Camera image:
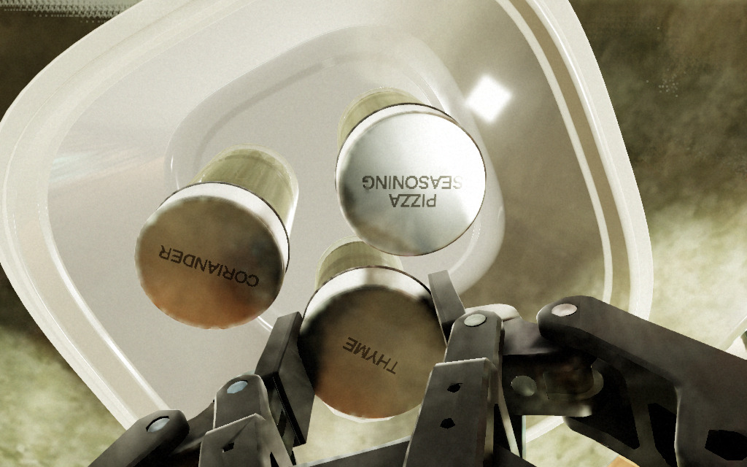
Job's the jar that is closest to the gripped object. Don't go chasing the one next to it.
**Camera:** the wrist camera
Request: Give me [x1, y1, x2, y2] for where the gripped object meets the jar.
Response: [240, 130, 550, 440]
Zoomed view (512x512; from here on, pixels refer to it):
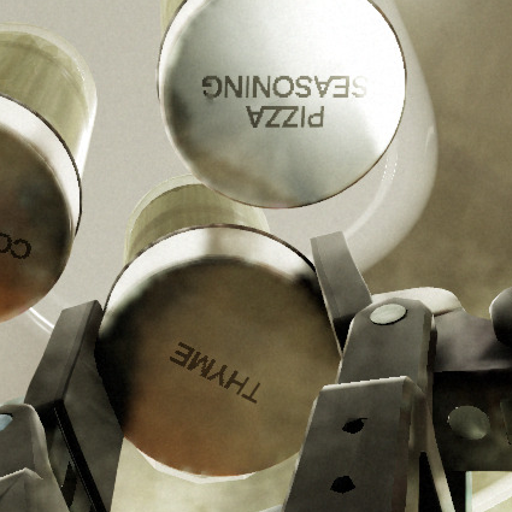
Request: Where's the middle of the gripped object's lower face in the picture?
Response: [220, 333]
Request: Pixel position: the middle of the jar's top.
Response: [214, 409]
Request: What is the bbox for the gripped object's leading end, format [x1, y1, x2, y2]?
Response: [102, 222, 338, 436]
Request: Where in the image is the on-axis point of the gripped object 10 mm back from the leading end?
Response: [218, 360]
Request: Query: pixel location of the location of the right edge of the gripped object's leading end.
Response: [338, 323]
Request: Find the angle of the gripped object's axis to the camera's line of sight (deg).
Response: 28
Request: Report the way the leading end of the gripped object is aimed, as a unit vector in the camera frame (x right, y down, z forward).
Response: [0.02, -0.29, 0.96]
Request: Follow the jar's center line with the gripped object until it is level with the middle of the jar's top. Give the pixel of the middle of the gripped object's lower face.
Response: [218, 319]
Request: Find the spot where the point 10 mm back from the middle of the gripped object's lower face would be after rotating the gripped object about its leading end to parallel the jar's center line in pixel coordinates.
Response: [224, 363]
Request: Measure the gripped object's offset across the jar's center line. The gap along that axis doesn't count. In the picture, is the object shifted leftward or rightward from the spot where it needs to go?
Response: It's shifted rightward.
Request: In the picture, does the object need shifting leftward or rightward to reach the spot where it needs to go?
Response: It needs shifting leftward.
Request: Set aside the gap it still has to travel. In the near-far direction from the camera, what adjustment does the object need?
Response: Move it farther from the camera.
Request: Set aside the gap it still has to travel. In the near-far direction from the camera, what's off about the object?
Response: It's too near the camera.
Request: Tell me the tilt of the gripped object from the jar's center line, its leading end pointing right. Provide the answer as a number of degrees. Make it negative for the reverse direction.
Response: 5
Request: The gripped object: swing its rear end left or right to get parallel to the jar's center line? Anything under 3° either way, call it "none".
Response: Right
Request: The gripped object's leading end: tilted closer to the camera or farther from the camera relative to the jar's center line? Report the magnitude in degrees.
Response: 4° farther
